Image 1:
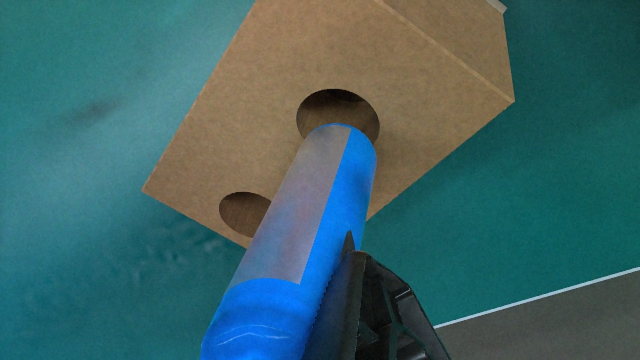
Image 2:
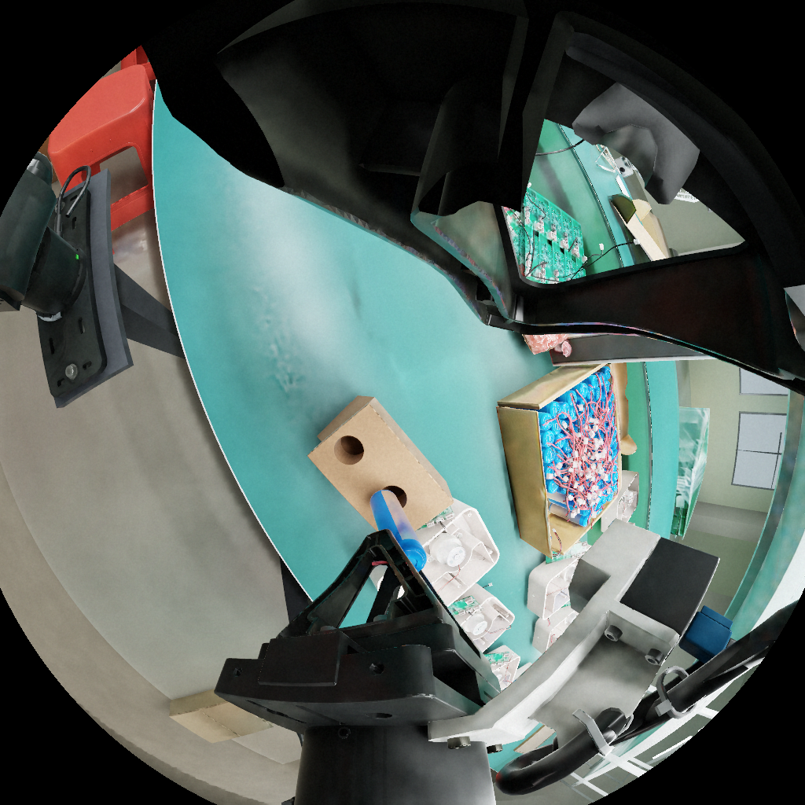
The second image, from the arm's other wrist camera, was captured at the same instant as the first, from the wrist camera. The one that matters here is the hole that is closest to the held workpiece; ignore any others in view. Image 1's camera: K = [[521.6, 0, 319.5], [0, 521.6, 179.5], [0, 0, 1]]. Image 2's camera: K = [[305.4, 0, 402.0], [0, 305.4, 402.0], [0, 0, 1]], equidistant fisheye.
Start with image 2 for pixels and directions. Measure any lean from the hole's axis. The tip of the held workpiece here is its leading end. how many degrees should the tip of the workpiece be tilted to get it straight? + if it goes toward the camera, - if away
-2.9°
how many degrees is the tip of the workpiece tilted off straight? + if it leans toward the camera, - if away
+2.9°
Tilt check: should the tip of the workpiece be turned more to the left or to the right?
right
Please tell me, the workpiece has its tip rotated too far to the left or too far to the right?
Too far to the left.
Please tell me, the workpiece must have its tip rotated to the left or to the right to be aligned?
To the right.
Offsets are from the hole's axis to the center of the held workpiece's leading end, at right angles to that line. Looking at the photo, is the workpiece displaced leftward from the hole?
Yes
